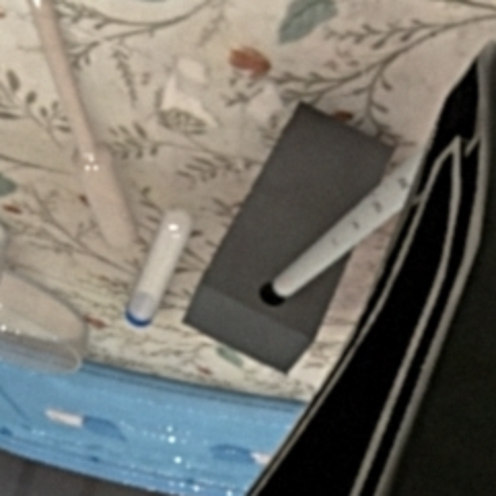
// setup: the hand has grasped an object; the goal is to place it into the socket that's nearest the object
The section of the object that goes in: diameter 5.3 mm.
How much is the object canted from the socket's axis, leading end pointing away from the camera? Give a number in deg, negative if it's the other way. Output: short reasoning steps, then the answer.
Leading end at x=282, y=287
50 mm back along its center line: x=339, y=240
If it were straight, that would be at x=341, y=193
The difference has a component of 38.4 px towards the camera
At about 4.05 px/mm, that's 38.4 / 4.05 = 9.5 mm
Its tail end leans asin(9.5 / 50) = 11° that way, so its leading end points away from the camera
So: 11
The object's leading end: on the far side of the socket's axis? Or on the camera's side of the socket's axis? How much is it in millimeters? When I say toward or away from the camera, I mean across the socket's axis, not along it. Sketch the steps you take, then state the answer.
Leading end at x=282, y=287, socket at x=272, y=294
Gap along the axis ≈ 0.2 mm
Pushed straight in, it lands at x=282, y=287
Its miss has a component of 10.8 px away from the camera
Scale that way ≈ 3.46 px/mm
Offset = 10.8 / 3.46 = 3.1 mm
So: Far side, 3.1 mm
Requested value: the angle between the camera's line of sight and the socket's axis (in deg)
27°
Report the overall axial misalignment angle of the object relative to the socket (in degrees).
12°
